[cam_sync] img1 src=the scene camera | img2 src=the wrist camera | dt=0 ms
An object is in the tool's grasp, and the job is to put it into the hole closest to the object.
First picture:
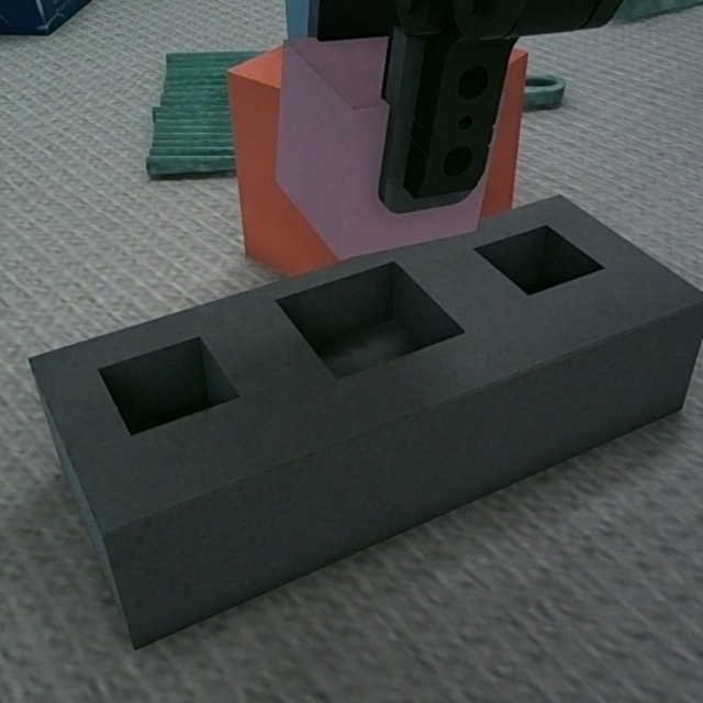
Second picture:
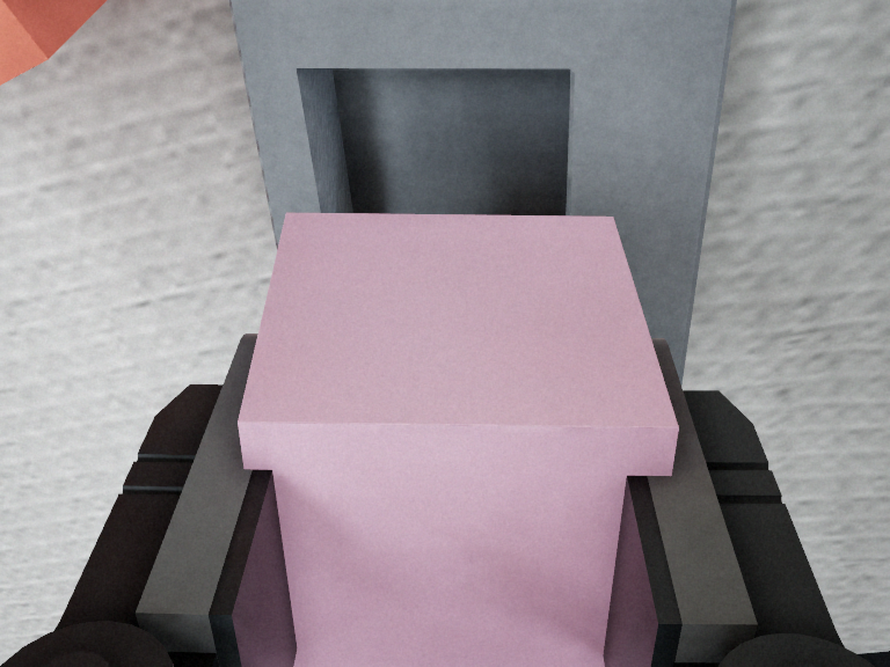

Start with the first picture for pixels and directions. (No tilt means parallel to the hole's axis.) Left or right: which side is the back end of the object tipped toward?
Right
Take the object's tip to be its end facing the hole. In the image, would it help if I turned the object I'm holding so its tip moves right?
Yes
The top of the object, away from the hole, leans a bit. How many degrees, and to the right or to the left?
6.2° to the right
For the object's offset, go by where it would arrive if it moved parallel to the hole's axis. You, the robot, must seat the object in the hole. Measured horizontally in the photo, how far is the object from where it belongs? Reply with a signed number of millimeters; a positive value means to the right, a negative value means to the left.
+1.5 mm
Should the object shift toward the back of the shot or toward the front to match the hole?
Toward the back
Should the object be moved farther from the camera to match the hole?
Yes
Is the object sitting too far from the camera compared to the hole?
No
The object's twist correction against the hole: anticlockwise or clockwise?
The twist correction is anticlockwise.
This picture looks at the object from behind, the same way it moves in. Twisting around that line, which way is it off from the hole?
Clockwise.
